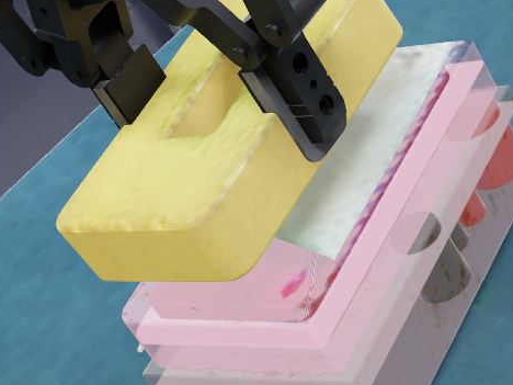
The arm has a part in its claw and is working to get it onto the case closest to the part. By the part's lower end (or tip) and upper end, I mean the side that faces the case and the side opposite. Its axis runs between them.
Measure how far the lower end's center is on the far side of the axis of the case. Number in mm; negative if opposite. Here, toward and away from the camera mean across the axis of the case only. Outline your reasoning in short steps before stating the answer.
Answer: Lower end at (253, 153), case at (294, 177)
Gap along the axis ≈ 14.1 mm
Pushed straight on, it lands at (274, 185)
Its miss has a component of 4.2 px away from the camera
Scale that way ≈ 1.63 px/mm
Offset = 4.2 / 1.63 = 2.6 mm
Answer: 2.6

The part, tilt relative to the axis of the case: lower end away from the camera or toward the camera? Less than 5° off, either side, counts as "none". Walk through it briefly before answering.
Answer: If it were straight, the part would be seen about 60° from end-on
It's seen about 62° from end-on
Its upper end leans 62 - 60 = 2° away from the camera, so its lower end points toward the camera
Answer: none

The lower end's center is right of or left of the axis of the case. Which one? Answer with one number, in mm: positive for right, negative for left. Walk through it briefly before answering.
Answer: Lower end at (253, 153), case at (294, 177)
Gap along the axis ≈ 14.1 mm
Pushed straight on, it lands at (274, 185)
Its miss has a component of 21.4 px left
Scale that way ≈ 3.11 px/mm
Offset = 21.4 / 3.11 = 6.9 mm
Answer: -6.9

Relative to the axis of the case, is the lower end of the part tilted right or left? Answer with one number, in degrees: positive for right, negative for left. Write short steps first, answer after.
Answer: Lower end at (253, 153)
20 mm back along its center line: (219, 108)
If it were straight, that would be at (223, 107)
The difference has a component of 4.3 px left
At about 3.21 px/mm, that's 4.3 / 3.21 = 1.3 mm
Its upper end leans asin(1.3 / 20) = 4° that way, so its lower end points right
Answer: 4
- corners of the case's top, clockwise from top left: (283, 56), (473, 37), (308, 326), (108, 323)
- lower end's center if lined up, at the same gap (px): (274, 145)
